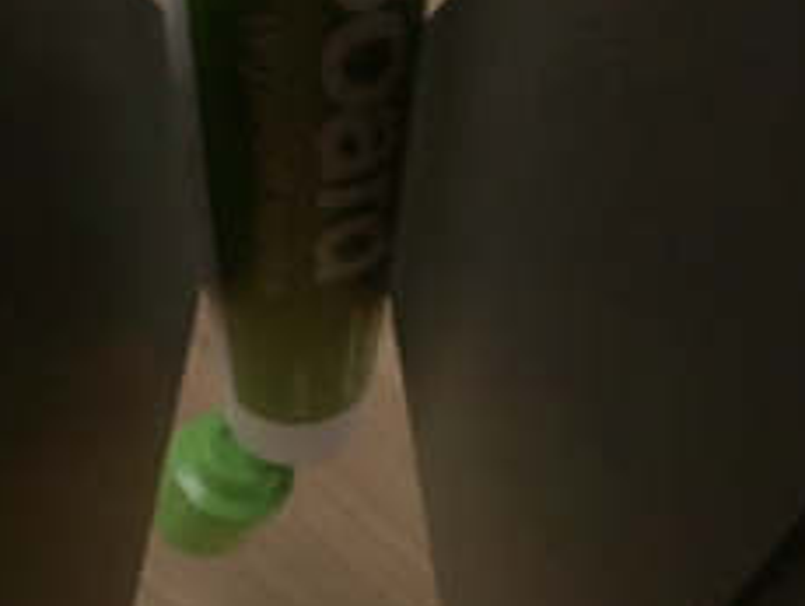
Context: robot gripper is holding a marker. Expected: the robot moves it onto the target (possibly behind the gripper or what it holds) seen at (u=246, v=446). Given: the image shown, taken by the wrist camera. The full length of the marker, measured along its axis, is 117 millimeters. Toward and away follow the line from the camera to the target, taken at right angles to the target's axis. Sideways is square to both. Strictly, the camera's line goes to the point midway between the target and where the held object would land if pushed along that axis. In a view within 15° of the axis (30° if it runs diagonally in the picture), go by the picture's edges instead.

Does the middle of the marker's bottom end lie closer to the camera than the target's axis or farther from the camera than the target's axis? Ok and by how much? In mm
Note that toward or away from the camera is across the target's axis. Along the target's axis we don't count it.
4.9 mm farther
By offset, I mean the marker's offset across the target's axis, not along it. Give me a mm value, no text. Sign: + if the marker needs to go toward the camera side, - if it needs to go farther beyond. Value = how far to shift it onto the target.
4.9
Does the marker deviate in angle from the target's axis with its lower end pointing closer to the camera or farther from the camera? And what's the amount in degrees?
8° farther
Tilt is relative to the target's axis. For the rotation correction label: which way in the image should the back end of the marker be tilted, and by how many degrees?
Right, 13°
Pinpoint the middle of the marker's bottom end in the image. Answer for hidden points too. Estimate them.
(296, 404)
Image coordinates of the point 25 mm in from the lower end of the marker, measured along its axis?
(296, 306)
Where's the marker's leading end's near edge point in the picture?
(260, 459)
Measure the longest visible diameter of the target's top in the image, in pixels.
85
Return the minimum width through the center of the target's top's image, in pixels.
73
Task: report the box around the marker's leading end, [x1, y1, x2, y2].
[225, 344, 368, 468]
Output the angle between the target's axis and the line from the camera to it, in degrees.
25
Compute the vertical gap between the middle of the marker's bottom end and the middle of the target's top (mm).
7.9
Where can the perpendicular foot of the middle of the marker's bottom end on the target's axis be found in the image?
(262, 424)
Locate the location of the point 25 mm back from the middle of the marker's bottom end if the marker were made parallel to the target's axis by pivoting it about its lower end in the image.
(364, 308)
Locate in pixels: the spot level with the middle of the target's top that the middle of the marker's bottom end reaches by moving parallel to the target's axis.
(279, 427)
